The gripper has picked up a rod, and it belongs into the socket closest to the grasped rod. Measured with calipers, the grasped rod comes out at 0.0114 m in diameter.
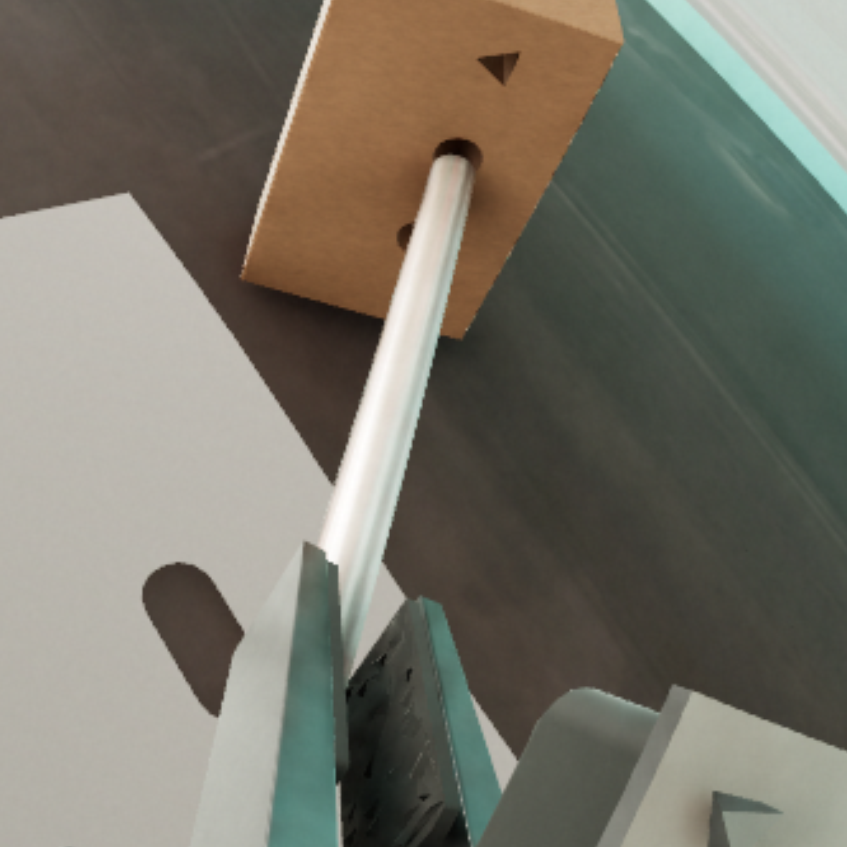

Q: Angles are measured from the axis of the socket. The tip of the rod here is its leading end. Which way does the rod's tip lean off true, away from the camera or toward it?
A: Away
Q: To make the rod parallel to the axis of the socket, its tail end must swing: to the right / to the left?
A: Right
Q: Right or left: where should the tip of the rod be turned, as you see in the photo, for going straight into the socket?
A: left
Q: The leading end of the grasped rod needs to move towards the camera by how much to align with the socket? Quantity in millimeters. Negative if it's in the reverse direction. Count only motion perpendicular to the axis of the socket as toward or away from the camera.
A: 4.0
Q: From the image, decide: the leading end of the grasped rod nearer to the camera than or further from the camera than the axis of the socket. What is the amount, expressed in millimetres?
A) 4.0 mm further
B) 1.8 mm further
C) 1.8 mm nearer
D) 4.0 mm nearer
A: A
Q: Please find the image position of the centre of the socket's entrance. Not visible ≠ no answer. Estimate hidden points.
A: (457, 158)
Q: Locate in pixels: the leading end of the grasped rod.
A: (453, 173)
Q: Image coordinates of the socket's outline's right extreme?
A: (483, 159)
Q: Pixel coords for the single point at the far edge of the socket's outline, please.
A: (457, 177)
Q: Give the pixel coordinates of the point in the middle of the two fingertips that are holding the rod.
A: (336, 634)
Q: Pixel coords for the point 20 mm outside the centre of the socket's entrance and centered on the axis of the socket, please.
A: (456, 210)
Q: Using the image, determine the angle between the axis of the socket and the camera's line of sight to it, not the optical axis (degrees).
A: 38.4 degrees
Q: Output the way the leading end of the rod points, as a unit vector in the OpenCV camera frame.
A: [0.25, -0.57, 0.78]
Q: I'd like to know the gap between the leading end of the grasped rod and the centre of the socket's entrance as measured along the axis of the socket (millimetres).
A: 1.4 mm
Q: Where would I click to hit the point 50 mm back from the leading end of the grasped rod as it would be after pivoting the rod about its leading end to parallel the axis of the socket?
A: (447, 318)
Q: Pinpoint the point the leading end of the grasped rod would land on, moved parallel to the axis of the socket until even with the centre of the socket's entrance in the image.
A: (453, 170)
